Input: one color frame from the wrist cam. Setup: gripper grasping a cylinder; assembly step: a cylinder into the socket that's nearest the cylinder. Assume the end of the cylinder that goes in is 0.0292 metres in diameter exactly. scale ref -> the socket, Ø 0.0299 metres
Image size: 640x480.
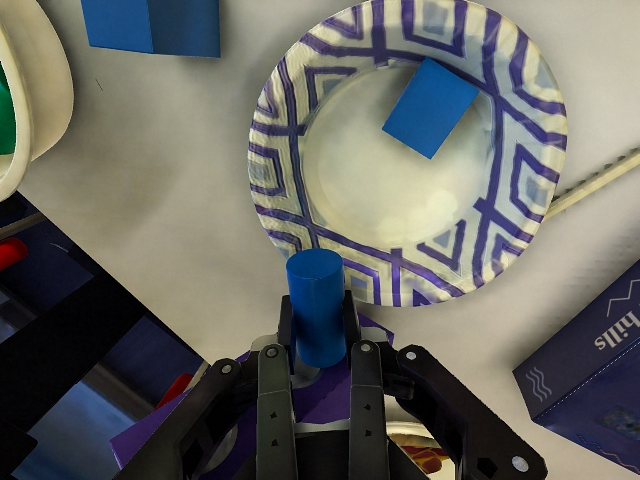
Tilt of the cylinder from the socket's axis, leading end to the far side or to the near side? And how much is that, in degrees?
0°
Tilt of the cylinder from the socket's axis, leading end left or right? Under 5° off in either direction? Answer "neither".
Right
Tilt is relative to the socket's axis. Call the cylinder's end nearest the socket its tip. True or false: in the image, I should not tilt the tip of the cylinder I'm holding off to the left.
False
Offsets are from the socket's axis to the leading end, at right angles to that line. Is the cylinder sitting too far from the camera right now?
Yes
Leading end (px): x=321, y=348
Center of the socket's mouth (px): x=294, y=362
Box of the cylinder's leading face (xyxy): [297, 331, 346, 368]
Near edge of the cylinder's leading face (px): x=322, y=368
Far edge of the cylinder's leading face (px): x=321, y=331
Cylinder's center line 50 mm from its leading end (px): x=315, y=278
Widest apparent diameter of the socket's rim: 53 px
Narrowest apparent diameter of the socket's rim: 41 px
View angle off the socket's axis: 42°
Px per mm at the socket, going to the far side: 1.4
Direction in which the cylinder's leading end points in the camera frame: [0.07, 0.88, 0.47]
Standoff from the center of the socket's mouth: 2.5 mm
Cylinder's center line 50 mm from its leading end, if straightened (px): x=326, y=278
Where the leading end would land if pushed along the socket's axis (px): x=321, y=351
